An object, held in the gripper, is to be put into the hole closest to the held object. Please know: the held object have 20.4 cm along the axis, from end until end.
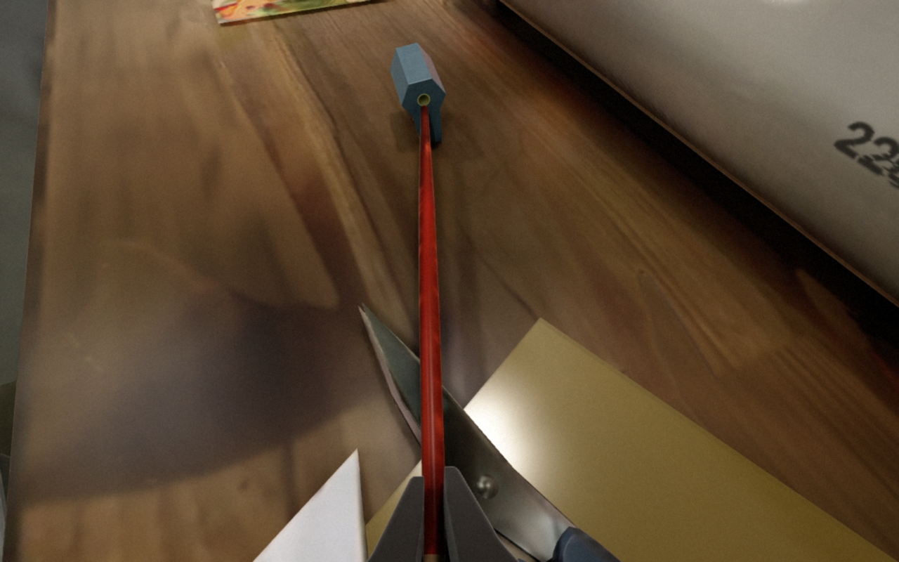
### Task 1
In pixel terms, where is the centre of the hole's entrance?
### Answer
(423, 100)
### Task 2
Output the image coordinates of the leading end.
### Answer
(424, 107)
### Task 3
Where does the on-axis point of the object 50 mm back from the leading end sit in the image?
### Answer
(424, 180)
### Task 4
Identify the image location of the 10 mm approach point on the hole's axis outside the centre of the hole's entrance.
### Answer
(428, 112)
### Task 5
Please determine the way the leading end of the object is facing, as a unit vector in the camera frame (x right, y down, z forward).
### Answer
[-0.04, -0.82, 0.58]
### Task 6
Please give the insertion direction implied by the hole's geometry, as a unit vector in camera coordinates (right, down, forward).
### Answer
[-0.24, -0.79, 0.56]
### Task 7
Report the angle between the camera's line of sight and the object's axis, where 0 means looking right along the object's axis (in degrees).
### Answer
33.1°
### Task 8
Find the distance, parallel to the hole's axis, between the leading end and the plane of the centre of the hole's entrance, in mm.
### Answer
2.1 mm
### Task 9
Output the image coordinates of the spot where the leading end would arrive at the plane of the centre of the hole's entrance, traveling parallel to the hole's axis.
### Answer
(423, 105)
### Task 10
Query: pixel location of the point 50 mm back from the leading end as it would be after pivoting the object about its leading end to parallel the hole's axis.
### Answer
(450, 178)
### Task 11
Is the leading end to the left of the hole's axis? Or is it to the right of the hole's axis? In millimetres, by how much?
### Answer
Left, 1.1 mm
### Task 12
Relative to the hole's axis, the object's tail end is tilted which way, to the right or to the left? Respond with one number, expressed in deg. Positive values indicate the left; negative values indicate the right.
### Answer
+11.4
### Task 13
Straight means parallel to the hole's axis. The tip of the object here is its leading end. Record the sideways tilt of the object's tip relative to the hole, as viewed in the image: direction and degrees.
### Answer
Right, 11.4°
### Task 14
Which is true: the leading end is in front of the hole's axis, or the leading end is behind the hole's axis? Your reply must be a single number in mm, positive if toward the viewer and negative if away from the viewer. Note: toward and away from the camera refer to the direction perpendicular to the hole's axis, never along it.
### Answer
-2.4
